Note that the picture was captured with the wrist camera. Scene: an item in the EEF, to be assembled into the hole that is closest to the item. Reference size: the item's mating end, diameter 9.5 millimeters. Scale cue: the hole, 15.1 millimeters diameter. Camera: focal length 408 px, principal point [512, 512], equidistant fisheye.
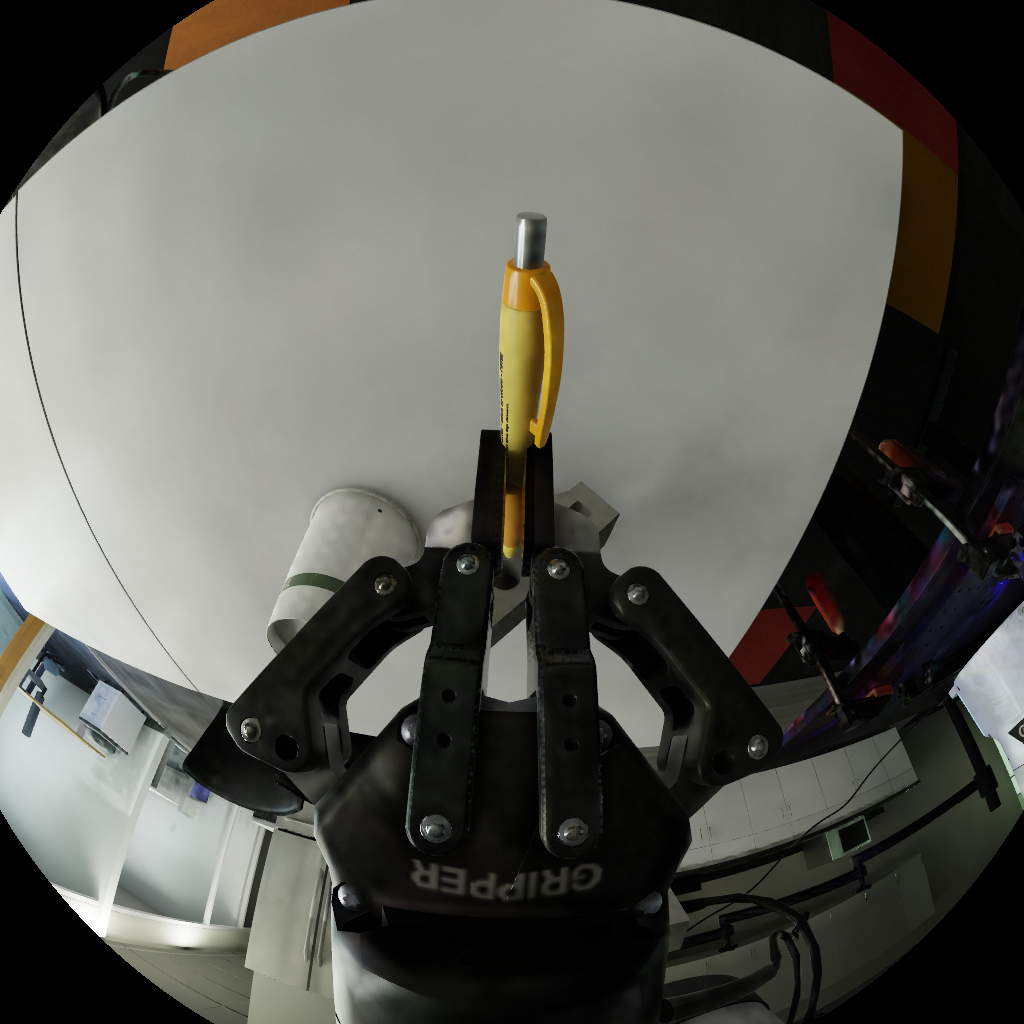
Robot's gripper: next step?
Move the item 4.5 mm toward the camera. Then push it straight in.

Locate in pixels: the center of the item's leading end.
[509, 554]

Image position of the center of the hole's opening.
[504, 574]

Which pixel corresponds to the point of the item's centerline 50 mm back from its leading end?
[513, 489]

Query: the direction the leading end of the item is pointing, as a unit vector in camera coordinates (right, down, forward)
[-0.03, 0.52, 0.85]

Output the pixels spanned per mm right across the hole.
2.2

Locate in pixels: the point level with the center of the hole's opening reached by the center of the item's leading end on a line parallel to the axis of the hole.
[509, 566]

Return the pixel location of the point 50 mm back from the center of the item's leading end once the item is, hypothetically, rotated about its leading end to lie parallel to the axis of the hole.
[512, 489]
